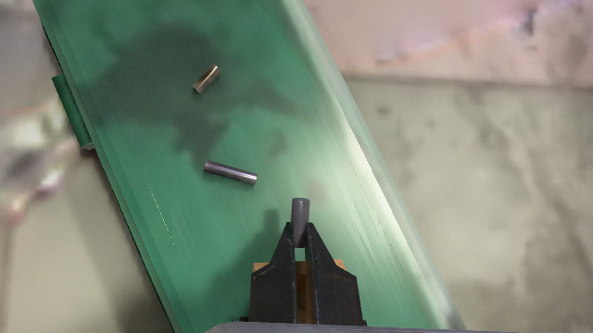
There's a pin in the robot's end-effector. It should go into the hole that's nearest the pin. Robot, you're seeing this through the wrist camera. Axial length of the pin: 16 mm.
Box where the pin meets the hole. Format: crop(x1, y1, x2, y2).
crop(210, 170, 360, 320)
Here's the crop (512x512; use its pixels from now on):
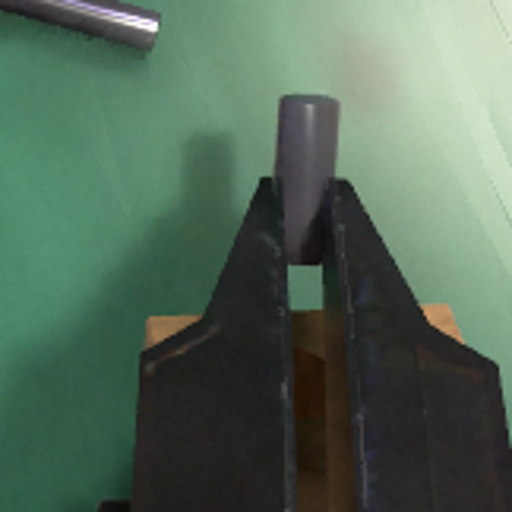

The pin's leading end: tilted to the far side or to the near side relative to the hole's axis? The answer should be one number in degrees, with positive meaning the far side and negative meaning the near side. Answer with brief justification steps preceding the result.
If it were straight, the pin would be seen about 56° from end-on
It's seen about 73° from end-on
Its tail end leans 73 - 56 = 17° to the far side, so its leading end points to the near side
So: -17

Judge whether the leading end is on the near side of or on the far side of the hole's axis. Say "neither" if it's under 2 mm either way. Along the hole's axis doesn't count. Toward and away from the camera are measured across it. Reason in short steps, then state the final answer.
Leading end at (298, 259), hole at (284, 383)
Gap along the axis ≈ 8.3 mm
Pushed straight in, it lands at (291, 330)
Its miss has a component of 52.7 px to the far side
Scale that way ≈ 6.46 px/mm
Offset = 52.7 / 6.46 = 8.2 mm
So: far side

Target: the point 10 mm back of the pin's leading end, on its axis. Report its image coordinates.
(305, 155)

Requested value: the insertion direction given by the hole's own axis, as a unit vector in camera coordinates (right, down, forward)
[-0.08, 0.89, 0.45]

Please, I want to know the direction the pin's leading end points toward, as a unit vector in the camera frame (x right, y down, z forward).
[-0.06, 0.99, 0.16]

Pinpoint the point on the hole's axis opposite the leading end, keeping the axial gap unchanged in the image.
(292, 309)
